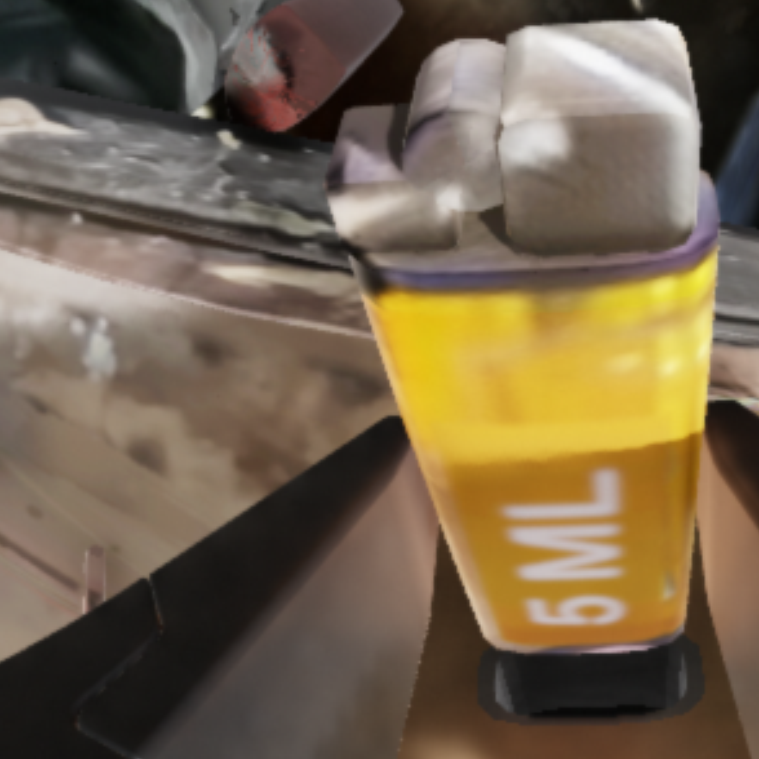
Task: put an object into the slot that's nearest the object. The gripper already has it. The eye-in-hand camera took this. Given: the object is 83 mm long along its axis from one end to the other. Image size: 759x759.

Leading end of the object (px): [583, 614]
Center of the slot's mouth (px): [590, 677]
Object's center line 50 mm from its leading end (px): [553, 390]
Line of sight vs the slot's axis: 26 deg
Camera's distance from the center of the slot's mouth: 14.2 cm
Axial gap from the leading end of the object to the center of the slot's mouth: 18.9 mm
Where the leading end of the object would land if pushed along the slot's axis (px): [591, 677]
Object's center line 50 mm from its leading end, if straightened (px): [550, 336]
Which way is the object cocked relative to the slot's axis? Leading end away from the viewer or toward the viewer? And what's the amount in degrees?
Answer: Away, 7 deg
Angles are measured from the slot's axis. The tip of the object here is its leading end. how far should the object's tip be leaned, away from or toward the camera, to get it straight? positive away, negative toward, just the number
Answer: -7°
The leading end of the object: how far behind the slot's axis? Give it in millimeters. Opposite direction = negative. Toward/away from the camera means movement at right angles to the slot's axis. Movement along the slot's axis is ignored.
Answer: -0.1
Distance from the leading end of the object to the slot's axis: 0.2 mm
